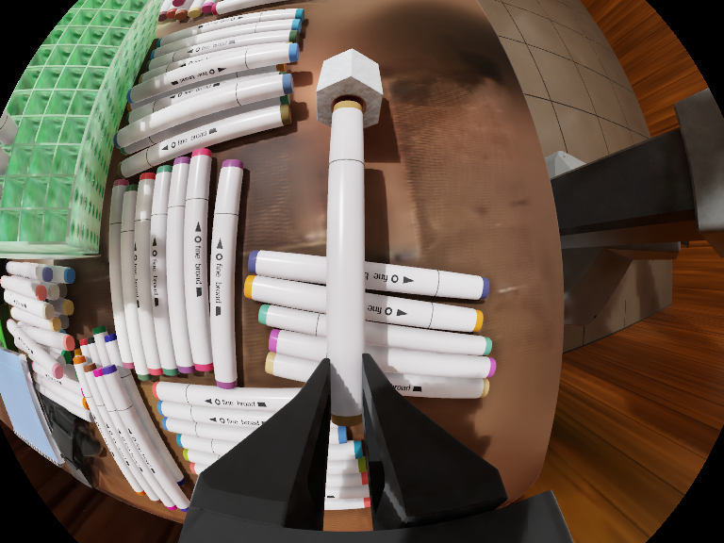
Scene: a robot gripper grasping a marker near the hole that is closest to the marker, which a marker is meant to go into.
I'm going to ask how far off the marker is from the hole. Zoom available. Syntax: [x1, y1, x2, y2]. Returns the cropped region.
[260, 50, 440, 230]
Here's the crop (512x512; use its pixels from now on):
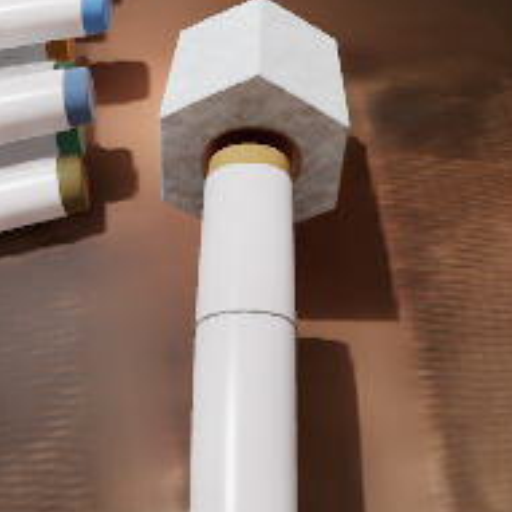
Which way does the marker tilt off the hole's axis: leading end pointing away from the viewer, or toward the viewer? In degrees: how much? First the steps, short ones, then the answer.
If it were straight, the marker would be seen about 31° from end-on
It's seen about 50° from end-on
Its rear end leans 50 - 31 = 19° away from the viewer, so its leading end points toward the viewer
Answer: Toward, 19°
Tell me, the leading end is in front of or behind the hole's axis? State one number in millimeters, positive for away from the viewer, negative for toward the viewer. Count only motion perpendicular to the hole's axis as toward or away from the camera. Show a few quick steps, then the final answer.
Leading end at (249, 163), hole at (251, 163)
Gap along the axis ≈ 5.9 mm
Pushed straight in, it lands at (249, 148)
Its miss has a component of 15.1 px toward the viewer
Scale that way ≈ 4.31 px/mm
Offset = 15.1 / 4.31 = 3.5 mm
Answer: -3.5
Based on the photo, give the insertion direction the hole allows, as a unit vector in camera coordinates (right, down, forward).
[-0.02, -0.91, 0.41]
